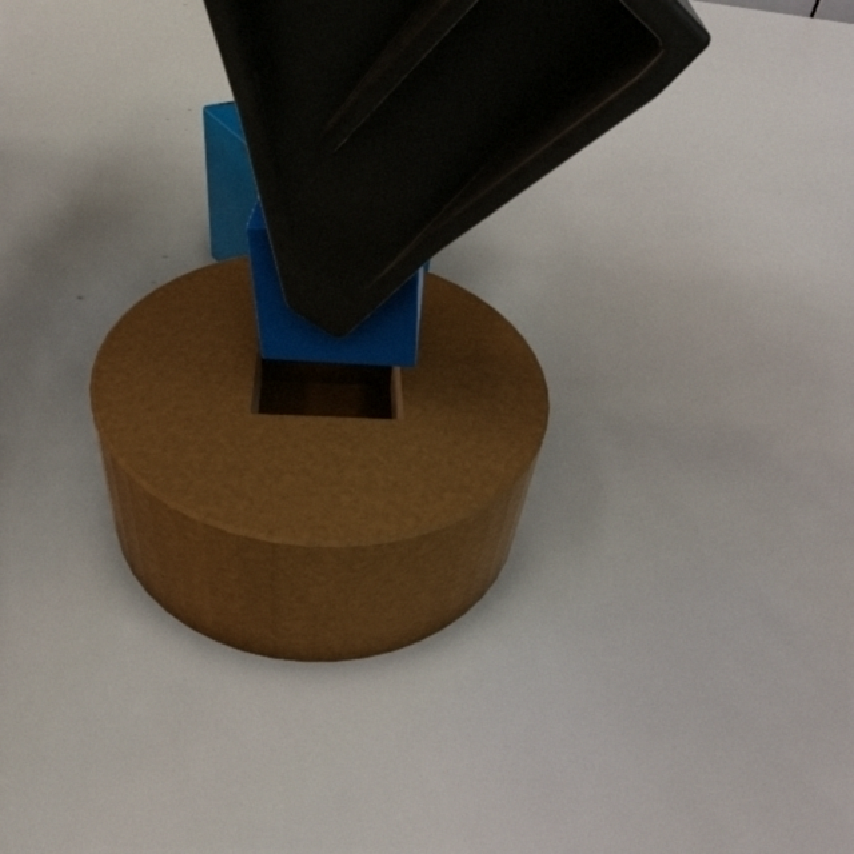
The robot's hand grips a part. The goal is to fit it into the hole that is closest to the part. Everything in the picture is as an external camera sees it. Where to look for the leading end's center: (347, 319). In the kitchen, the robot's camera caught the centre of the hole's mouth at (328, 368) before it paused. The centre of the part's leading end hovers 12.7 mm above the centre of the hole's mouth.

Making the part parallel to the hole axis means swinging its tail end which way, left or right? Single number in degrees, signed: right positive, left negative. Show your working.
Leading end at (347, 319)
10 mm back along its center line: (345, 277)
If it were straight, that would be at (350, 277)
The difference has a component of 4.3 px left
At about 5.16 px/mm, that's 4.3 / 5.16 = 0.8 mm
Its tail end leans asin(0.8 / 10) = 5° that way, so its leading end points right
Final answer: +5
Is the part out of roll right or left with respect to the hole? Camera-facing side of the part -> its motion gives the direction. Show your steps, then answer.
Across its leading end, its midline runs from (274, 315) to (419, 323)
Matched to the hole, that would run from (273, 320) to (419, 318)
So it's rolled about 7° left
Final answer: Left
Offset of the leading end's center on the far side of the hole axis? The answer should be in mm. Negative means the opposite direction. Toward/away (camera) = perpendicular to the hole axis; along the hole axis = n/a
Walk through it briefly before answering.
Leading end at (347, 319), hole at (328, 368)
Gap along the axis ≈ 12.7 mm
Pushed straight in, it lands at (343, 367)
Its miss has a component of 1.3 px farther from the camera
Scale that way ≈ 2.98 px/mm
Offset = 1.3 / 2.98 = 0.4 mm
Final answer: +0.4
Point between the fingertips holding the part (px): (321, 275)
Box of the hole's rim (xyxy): [249, 321, 404, 419]
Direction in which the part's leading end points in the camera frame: [-0.04, 0.73, 0.68]
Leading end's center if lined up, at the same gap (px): (331, 319)
